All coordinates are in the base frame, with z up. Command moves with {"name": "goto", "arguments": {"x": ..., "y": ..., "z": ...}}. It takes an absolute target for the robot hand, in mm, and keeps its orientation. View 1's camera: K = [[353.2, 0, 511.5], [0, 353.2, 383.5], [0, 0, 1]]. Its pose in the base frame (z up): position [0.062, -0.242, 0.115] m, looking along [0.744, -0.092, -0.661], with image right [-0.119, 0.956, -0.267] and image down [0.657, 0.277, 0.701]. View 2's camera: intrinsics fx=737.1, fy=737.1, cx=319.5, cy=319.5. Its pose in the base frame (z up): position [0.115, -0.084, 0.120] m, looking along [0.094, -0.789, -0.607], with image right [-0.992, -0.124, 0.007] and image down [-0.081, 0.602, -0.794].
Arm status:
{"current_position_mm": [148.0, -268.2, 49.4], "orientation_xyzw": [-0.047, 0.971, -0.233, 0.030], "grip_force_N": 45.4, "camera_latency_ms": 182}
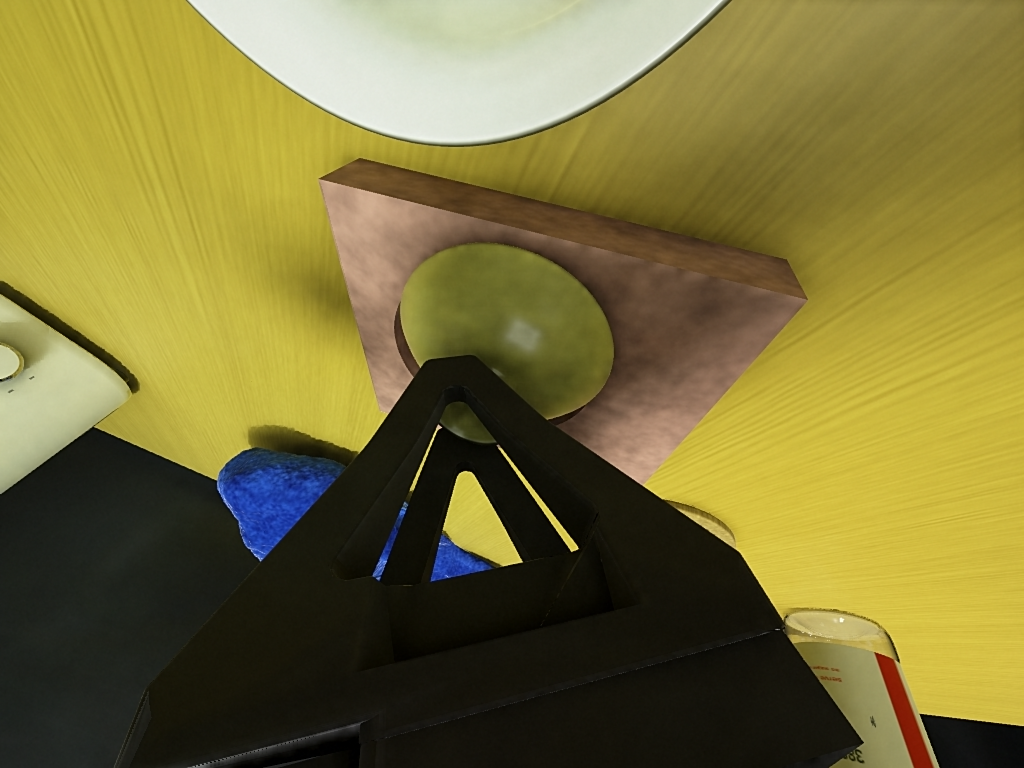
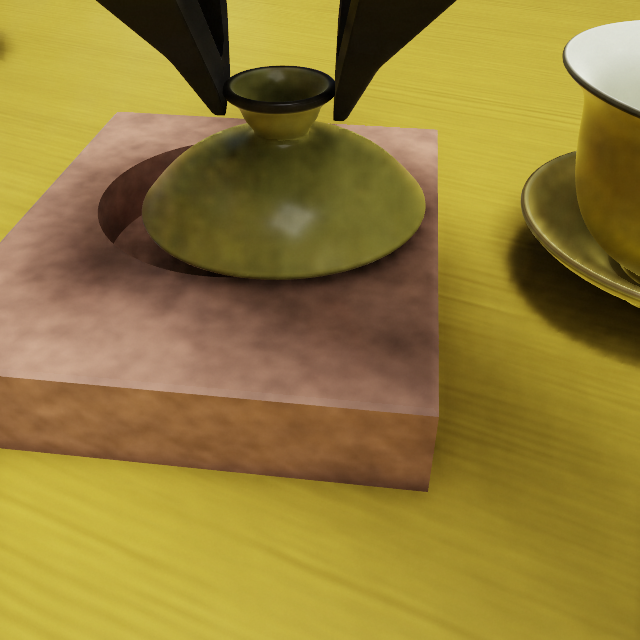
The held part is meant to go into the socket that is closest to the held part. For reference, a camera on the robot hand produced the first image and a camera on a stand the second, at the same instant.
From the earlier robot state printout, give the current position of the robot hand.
[148.0, -268.2, 49.4]
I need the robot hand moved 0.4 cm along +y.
{"name": "goto", "arguments": {"x": 148.0, "y": -264.2, "z": 49.4}}
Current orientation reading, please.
[-0.047, 0.971, -0.233, 0.030]
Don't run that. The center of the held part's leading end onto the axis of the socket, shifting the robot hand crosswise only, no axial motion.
{"name": "goto", "arguments": {"x": 160.0, "y": -271.9, "z": 49.4}}
